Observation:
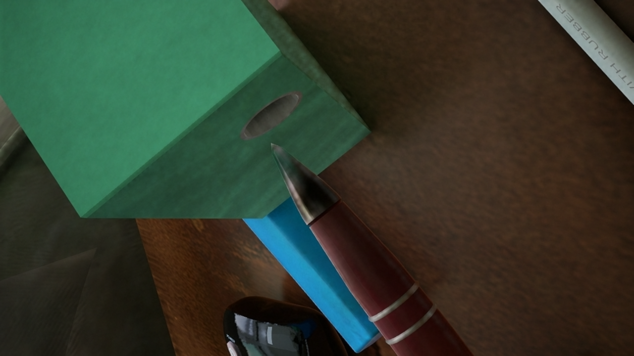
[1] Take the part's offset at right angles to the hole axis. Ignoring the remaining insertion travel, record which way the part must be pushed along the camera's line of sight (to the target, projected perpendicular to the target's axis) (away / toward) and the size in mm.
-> Toward, 4.6 mm
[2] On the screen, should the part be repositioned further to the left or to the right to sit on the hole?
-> It should be repositioned further to the right.
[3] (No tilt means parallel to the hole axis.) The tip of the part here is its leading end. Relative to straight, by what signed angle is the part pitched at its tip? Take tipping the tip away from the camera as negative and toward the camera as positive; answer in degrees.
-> +7°
